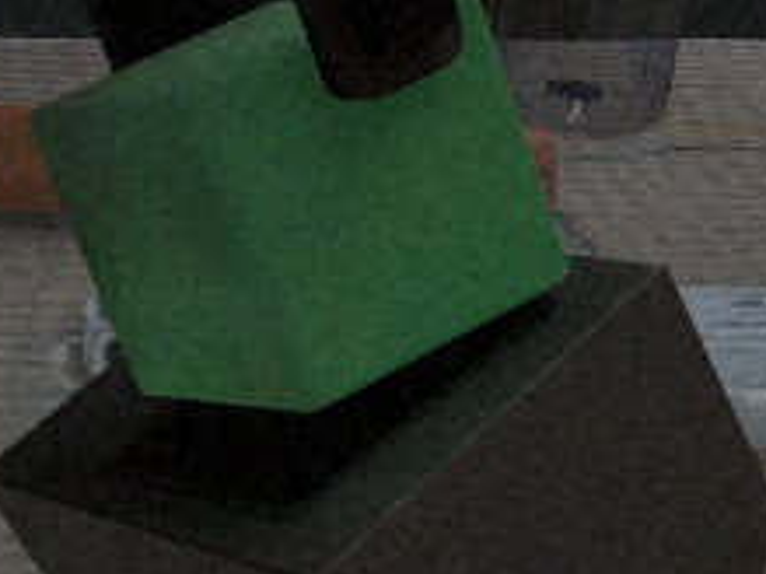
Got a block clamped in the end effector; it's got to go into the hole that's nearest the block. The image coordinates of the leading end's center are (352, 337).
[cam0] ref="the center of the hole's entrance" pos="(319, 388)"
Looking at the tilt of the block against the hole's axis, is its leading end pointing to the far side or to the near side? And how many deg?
near side, 8°
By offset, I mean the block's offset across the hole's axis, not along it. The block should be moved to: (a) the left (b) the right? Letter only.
a
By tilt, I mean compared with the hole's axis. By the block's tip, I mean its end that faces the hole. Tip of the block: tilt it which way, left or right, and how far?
9° to the right
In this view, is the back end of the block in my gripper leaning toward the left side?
No
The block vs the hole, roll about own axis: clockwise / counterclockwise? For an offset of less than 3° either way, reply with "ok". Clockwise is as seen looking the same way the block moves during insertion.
ok
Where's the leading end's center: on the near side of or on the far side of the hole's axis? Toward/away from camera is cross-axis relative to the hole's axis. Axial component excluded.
near side
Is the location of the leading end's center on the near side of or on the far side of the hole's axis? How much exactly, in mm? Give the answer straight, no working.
near side, 4 mm
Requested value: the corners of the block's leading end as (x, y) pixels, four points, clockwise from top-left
(136, 396), (376, 267), (576, 275), (322, 421)
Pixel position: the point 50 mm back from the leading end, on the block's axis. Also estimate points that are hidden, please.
(243, 44)
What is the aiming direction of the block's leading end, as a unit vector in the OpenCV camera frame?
[0.30, 0.88, 0.37]
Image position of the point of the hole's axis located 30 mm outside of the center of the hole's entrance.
(233, 239)
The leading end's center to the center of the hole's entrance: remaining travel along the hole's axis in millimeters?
7 mm
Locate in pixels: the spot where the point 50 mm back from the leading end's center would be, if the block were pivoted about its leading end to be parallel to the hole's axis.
(204, 73)
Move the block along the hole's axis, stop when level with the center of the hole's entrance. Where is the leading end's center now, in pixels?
(370, 371)
